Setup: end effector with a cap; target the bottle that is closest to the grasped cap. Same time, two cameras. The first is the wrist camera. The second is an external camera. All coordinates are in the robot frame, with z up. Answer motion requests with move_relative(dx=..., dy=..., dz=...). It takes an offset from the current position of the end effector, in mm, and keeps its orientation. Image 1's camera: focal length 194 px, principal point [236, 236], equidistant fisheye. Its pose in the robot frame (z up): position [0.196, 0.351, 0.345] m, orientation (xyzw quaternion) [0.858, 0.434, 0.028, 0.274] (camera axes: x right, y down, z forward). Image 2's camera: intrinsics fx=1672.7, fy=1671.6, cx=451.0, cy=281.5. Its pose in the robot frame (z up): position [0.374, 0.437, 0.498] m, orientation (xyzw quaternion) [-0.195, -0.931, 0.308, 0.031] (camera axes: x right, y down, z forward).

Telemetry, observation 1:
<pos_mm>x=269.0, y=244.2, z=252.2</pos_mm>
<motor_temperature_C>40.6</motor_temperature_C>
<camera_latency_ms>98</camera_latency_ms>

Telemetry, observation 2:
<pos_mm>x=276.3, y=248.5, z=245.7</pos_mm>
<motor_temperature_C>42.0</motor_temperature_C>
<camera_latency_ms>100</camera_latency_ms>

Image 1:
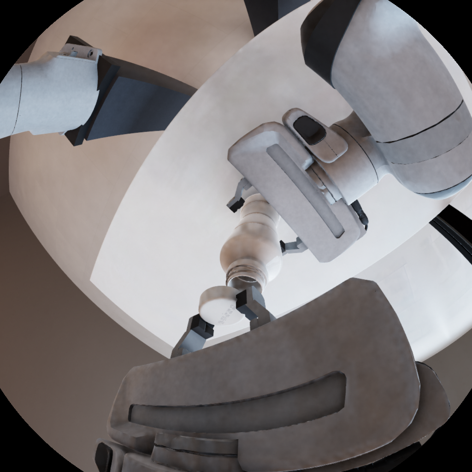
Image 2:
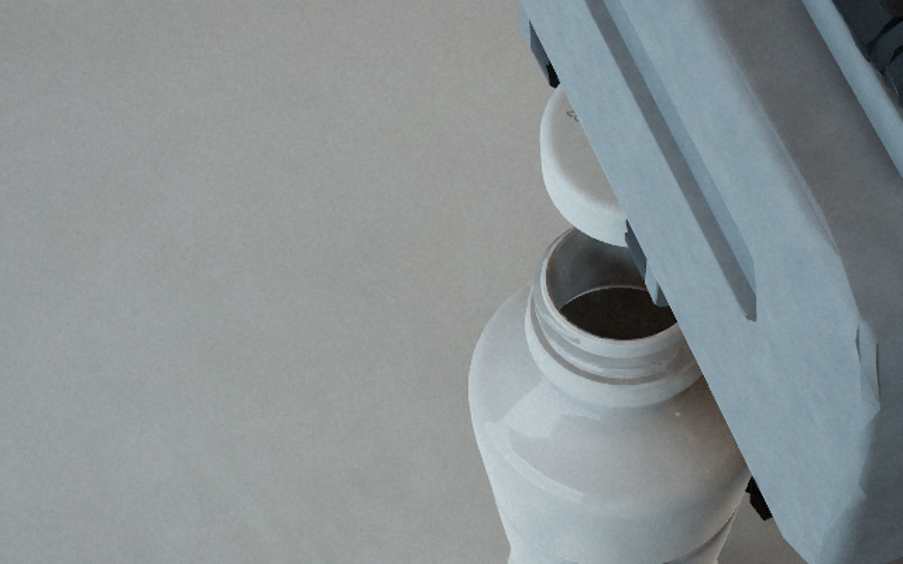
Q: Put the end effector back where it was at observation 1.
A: move_relative(dx=-7.3, dy=-4.3, dz=6.5)
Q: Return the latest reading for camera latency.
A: 100 ms
